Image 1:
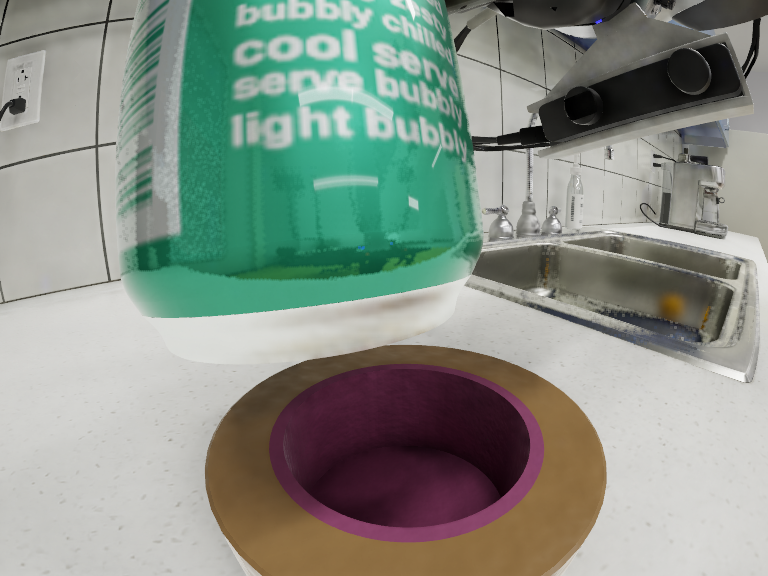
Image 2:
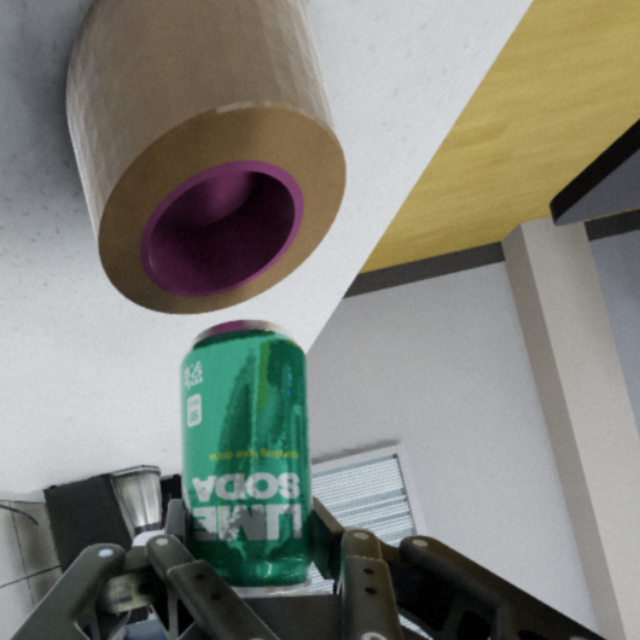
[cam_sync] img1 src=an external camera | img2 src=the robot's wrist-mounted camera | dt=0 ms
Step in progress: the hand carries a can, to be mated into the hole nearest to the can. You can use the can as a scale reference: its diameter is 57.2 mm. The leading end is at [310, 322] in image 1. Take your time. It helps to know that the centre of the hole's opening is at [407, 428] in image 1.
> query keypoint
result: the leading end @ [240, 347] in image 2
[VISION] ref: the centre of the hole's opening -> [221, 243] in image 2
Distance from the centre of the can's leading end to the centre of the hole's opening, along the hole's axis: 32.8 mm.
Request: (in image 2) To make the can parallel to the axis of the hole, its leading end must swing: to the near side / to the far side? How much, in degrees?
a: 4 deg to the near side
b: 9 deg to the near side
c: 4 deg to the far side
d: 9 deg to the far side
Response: a
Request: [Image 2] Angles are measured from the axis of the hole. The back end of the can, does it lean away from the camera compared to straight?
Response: No
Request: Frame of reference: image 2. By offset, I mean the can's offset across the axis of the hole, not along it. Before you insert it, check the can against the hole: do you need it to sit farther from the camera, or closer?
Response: Closer
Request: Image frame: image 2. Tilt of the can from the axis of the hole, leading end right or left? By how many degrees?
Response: right, 11 deg
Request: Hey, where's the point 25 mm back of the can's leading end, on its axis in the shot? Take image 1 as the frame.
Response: [294, 171]
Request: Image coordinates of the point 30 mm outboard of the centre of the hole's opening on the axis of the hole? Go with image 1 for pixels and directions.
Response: [409, 309]
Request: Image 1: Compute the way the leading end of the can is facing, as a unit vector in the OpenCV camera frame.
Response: [0.10, 0.99, 0.10]
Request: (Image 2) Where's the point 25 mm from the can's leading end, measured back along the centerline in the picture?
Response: [242, 402]
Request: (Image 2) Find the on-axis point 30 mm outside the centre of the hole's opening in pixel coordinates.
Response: [239, 316]
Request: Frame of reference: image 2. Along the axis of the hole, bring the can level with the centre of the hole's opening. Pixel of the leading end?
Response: [223, 278]
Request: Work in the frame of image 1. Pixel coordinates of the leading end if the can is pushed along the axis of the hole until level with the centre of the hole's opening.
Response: [327, 467]
